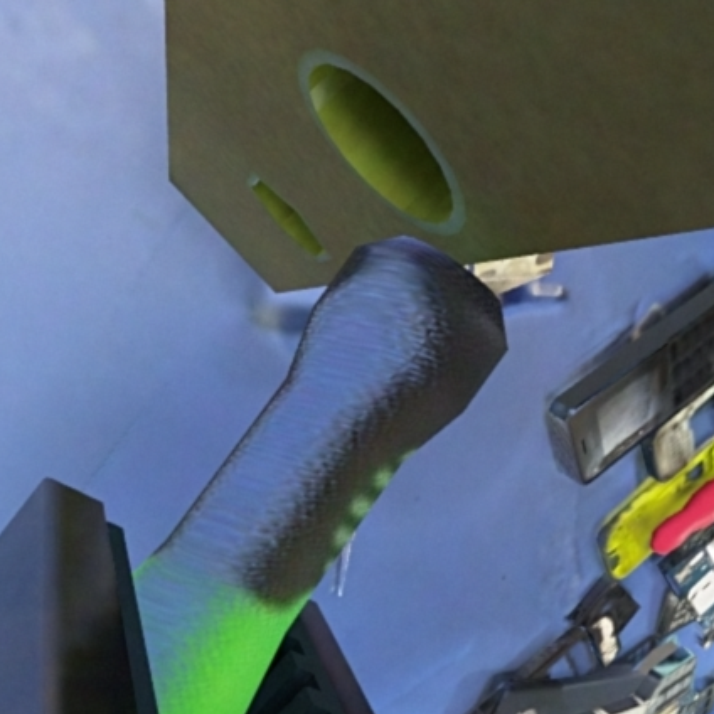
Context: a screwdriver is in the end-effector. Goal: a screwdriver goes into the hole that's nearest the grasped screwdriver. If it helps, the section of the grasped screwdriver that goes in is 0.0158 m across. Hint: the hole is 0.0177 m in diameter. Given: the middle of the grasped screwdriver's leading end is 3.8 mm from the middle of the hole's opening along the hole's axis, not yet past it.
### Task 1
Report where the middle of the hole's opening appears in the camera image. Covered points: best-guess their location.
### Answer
(378, 148)

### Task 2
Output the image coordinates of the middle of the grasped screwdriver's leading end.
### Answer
(448, 273)

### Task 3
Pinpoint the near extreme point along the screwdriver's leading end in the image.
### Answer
(470, 265)

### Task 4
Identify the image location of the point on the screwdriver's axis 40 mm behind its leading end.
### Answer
(184, 644)

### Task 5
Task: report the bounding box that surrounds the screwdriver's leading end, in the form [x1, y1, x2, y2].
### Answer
[385, 226, 514, 318]

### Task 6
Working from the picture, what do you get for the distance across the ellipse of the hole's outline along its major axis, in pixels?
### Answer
204 px

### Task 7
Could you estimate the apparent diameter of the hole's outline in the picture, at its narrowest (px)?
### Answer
72 px

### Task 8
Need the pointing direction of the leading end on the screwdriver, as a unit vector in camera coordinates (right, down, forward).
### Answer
[0.58, -0.81, -0.01]

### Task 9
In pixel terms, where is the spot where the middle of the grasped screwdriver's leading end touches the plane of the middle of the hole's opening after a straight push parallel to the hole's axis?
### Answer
(478, 244)

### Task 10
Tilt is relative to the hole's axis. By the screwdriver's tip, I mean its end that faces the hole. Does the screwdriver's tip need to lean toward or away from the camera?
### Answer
It needs to lean away from the camera.

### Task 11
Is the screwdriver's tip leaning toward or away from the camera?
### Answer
It's leaning toward the camera.

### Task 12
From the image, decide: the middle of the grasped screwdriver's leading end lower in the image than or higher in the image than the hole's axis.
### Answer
lower

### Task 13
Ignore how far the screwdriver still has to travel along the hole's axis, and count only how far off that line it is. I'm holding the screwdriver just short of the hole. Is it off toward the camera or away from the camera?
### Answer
It's off toward the camera.

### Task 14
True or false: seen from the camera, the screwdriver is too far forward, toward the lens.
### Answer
True

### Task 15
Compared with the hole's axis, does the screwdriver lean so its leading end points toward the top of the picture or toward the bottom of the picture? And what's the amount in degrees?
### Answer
up, 10°

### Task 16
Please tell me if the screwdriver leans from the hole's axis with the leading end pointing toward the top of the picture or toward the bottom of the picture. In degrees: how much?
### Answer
up, 10°
